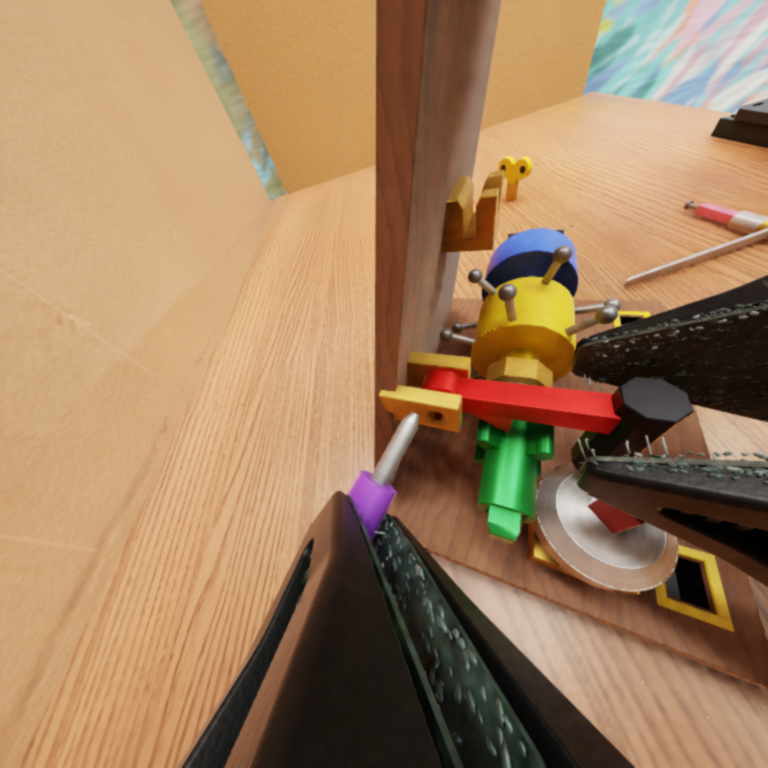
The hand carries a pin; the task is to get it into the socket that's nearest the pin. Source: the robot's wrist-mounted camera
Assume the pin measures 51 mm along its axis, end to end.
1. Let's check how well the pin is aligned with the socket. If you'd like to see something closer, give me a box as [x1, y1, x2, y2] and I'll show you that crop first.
[340, 340, 490, 490]
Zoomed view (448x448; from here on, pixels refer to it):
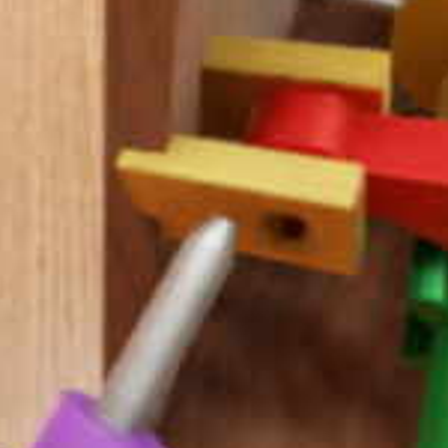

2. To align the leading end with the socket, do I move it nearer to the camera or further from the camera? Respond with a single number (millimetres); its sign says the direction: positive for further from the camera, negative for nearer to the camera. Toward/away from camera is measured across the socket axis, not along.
3.9

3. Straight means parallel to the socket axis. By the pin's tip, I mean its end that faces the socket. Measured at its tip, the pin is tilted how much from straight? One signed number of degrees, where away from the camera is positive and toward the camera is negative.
-21.2°

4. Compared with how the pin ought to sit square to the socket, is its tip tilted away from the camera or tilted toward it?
Toward it

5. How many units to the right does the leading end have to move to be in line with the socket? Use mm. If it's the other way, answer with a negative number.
6.8

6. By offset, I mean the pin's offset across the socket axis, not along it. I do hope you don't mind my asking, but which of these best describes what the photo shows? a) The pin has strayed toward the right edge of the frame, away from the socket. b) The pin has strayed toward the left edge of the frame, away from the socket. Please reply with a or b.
b

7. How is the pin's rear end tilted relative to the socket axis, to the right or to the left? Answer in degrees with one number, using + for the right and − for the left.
-11.5

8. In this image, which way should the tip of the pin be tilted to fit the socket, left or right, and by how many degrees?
Left, 11.5 degrees

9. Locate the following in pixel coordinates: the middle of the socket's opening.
[285, 232]

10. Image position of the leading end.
[226, 219]

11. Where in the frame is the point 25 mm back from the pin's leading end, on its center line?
[115, 421]

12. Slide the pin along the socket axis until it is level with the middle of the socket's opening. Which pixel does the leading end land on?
[233, 199]
